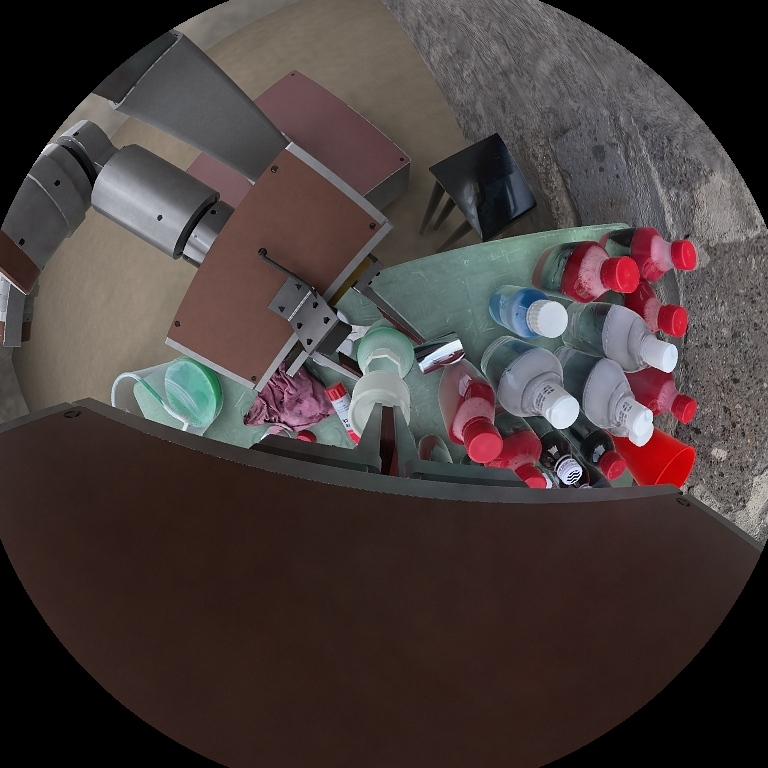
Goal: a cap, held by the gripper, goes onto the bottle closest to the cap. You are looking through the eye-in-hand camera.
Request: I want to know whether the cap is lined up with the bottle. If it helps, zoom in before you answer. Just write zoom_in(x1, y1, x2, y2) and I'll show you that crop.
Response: zoom_in(300, 330, 420, 450)
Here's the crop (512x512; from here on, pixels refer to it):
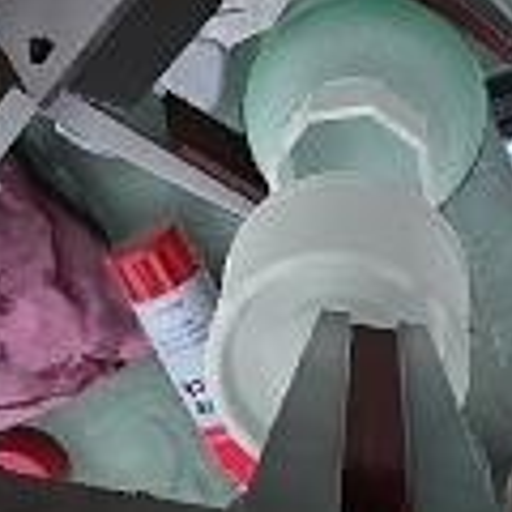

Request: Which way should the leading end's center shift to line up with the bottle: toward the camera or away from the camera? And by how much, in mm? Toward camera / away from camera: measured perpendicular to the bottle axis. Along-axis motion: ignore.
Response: toward, 3.9 mm

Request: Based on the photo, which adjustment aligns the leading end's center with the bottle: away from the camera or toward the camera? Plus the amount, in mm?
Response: toward, 3.9 mm

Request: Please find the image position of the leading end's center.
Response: [347, 283]

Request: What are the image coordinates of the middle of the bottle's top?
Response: [350, 186]

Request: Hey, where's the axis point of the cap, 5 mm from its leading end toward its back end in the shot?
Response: [345, 298]

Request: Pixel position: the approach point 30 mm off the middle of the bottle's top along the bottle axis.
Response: [336, 257]

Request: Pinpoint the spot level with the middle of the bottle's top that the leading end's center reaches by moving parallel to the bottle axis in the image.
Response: [358, 212]
